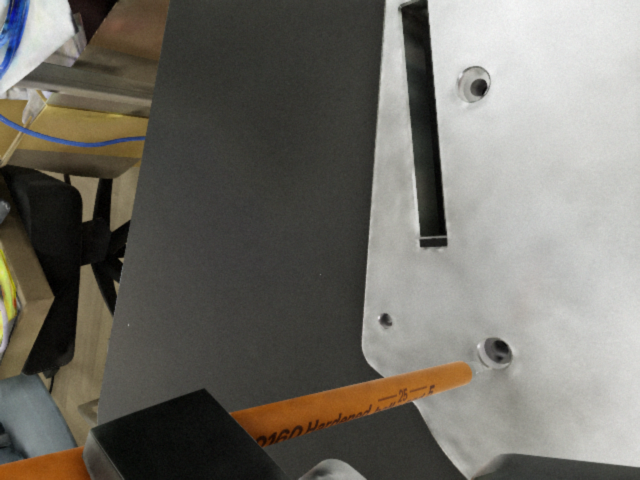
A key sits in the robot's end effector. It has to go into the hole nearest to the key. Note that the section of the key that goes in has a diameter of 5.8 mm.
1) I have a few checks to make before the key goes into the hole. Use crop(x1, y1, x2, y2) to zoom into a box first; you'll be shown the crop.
crop(420, 320, 520, 420)
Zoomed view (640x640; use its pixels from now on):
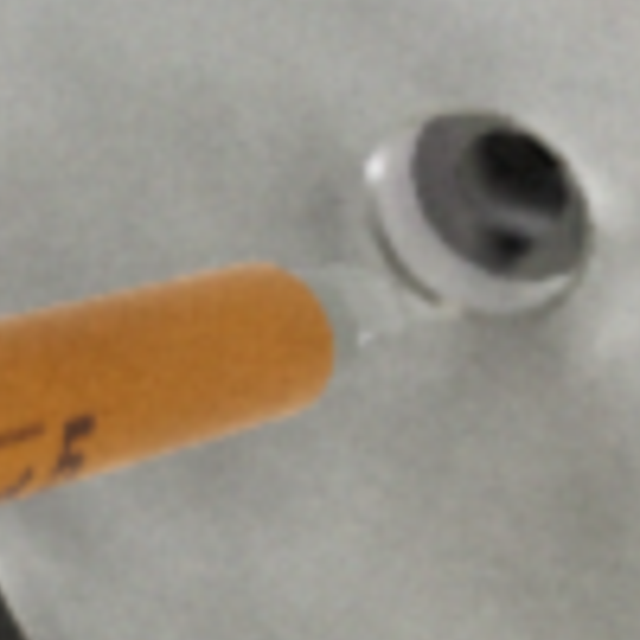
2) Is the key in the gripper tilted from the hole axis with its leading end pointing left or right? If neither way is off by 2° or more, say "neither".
right
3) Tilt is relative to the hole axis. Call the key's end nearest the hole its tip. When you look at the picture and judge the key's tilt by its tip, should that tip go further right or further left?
The tip should go further left.
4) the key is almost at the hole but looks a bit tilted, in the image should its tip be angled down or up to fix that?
its tip should be angled up.
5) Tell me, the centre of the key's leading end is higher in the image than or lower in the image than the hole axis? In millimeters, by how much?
0 mm
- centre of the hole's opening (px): (476, 215)
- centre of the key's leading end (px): (367, 311)
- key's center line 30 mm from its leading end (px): (70, 391)
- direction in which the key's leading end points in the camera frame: [0.69, 0.07, 0.72]
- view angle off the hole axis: 25°
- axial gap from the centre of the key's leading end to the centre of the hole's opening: 19 mm
